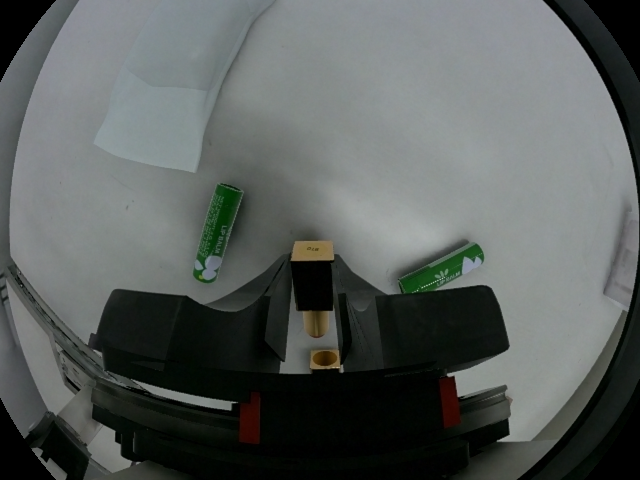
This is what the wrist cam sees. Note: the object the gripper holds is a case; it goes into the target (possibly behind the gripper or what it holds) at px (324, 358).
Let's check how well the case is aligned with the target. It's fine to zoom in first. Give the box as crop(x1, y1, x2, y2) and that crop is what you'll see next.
crop(210, 220, 400, 410)
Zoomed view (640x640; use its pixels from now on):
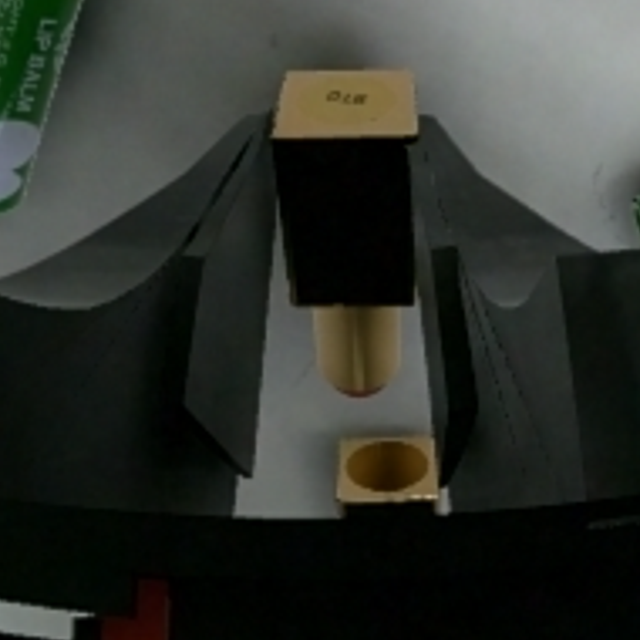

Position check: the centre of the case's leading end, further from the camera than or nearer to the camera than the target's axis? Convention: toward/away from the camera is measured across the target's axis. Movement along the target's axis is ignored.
Nearer

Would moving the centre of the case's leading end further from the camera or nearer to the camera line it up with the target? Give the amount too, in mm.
3 mm further

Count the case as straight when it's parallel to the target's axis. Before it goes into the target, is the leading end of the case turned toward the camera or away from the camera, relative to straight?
away
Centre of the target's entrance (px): [387, 465]
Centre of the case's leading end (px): [359, 377]
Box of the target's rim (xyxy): [345, 440, 428, 492]
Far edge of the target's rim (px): [385, 440]
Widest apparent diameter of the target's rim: 83 px
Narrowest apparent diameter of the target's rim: 51 px
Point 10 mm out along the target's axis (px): [385, 432]
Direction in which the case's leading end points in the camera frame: [0.03, 0.89, 0.45]
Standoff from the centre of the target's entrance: 27 mm
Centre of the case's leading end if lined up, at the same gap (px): [382, 370]
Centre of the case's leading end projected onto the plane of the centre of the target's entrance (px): [366, 473]
